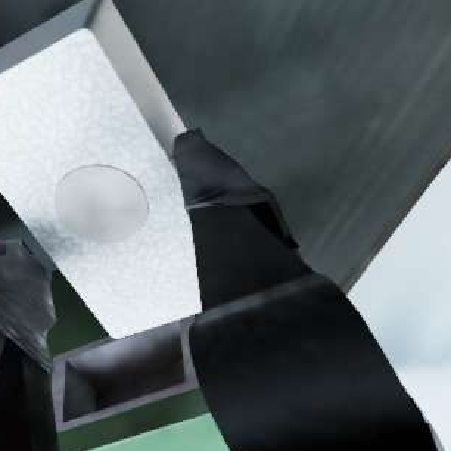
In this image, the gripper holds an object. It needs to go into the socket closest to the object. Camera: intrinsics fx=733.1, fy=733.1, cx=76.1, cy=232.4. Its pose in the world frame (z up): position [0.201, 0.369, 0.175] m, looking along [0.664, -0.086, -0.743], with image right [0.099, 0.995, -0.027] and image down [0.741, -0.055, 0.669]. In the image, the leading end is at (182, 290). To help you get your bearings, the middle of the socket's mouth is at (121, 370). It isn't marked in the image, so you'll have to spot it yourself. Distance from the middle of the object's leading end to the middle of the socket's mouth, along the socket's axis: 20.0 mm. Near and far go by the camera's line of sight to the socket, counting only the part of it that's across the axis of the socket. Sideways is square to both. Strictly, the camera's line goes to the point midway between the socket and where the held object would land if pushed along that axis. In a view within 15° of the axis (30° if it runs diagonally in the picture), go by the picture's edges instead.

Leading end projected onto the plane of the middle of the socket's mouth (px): (217, 337)

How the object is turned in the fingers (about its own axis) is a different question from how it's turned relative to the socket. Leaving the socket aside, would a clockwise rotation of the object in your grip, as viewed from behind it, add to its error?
Yes

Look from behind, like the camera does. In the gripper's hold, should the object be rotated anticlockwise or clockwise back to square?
It should be rotated anticlockwise by 6 degrees.

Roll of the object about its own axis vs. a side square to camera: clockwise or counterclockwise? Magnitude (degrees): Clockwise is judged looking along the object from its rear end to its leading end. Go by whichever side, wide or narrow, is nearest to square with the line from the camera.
25° clockwise

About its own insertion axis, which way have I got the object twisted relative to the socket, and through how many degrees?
Clockwise, through 5 degrees.

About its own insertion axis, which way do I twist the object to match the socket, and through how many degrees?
Counterclockwise, through 5 degrees.

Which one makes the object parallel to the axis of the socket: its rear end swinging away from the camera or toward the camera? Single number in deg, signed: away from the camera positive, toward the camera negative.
-8

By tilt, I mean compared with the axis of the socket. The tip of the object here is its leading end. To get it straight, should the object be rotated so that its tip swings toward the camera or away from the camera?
Away from the camera

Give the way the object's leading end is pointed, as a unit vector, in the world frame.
[0.88, 0.45, 0.15]
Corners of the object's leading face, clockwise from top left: (125, 285), (251, 240), (252, 296), (114, 341)
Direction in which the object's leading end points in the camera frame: [0.53, 0.73, 0.43]

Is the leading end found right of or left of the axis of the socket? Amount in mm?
25.1 mm right

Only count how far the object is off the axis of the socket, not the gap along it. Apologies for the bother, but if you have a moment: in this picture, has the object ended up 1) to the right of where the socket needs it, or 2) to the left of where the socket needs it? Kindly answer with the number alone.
1

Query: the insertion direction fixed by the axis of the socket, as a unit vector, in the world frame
[0.90, 0.44, 0.00]

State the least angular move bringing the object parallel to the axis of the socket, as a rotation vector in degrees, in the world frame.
[-4, 8, -1]

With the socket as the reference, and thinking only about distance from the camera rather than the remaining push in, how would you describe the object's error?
Closer to the camera than the target

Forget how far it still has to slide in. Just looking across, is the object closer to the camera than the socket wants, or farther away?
closer
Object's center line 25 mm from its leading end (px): (131, 214)
